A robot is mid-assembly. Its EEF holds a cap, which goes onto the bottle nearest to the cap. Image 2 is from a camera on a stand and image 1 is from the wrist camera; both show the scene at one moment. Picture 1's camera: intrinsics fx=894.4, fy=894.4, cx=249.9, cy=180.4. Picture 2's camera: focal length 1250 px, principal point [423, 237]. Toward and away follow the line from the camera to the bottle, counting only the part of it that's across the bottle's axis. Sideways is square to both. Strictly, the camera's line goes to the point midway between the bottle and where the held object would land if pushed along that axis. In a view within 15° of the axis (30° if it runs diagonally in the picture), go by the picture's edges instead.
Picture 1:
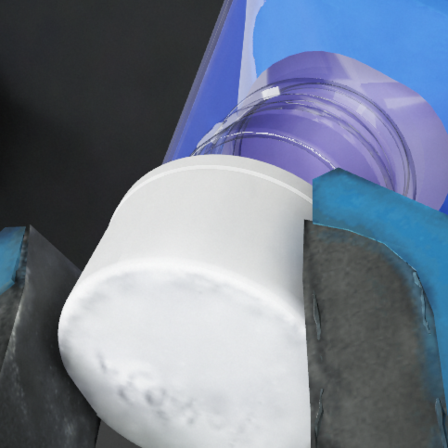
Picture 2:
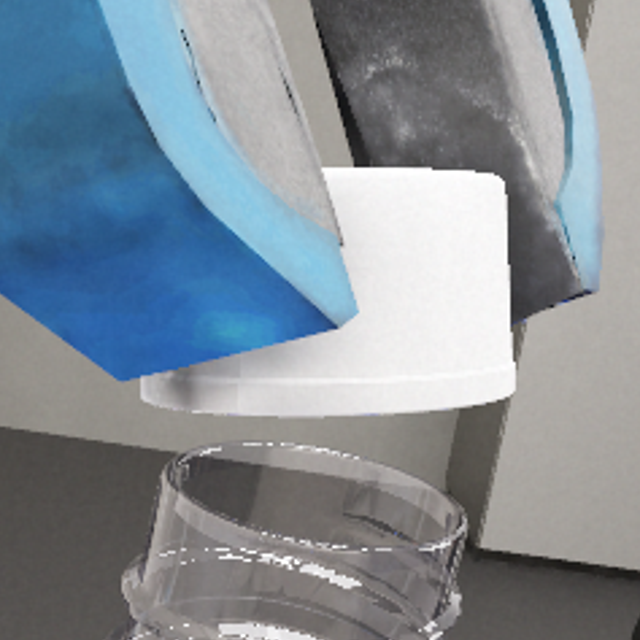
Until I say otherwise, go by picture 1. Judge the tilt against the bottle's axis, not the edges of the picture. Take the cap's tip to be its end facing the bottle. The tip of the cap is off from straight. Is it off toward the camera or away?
toward
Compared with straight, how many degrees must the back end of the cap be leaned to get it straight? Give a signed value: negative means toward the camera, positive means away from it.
-8°
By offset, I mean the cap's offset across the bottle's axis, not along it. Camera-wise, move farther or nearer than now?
Nearer
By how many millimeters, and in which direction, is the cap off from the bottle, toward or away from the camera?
2.7 mm away from the camera
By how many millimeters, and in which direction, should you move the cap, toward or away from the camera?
2.7 mm toward the camera
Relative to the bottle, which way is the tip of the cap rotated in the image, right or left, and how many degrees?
Left, 11 degrees
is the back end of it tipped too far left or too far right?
right
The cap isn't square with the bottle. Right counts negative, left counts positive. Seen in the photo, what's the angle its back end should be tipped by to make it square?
11°
